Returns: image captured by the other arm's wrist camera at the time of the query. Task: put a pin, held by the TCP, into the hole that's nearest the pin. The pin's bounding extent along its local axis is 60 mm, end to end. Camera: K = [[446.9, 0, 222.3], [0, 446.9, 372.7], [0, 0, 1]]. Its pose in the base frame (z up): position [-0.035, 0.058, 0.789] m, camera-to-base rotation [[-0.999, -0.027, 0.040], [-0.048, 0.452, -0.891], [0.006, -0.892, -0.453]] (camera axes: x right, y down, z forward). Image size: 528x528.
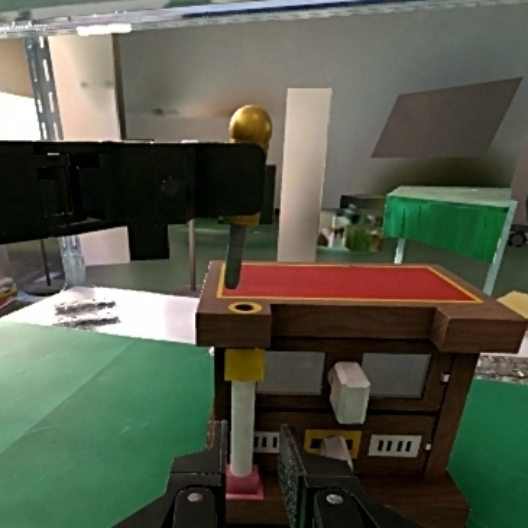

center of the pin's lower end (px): [230, 288]
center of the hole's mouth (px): [245, 307]
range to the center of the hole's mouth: 17.8 cm
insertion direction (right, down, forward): [-0.01, 0.89, 0.45]
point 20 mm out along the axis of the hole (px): [246, 255]
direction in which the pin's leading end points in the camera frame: [-0.12, 0.89, 0.43]
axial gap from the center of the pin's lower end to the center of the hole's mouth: 8.6 mm
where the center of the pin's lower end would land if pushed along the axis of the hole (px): [230, 310]
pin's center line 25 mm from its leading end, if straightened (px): [231, 219]

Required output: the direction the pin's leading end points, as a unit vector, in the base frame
[0.11, 0.02, -0.99]

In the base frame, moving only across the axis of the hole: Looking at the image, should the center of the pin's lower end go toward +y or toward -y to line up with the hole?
-y

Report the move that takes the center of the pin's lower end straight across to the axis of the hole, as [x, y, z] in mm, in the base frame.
[-5.8, -3.7, 0.0]

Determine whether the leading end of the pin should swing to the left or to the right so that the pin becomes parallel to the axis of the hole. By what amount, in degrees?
6 degrees right

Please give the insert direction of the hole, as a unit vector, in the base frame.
[0.00, 0.00, -1.00]
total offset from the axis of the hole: 6.9 mm
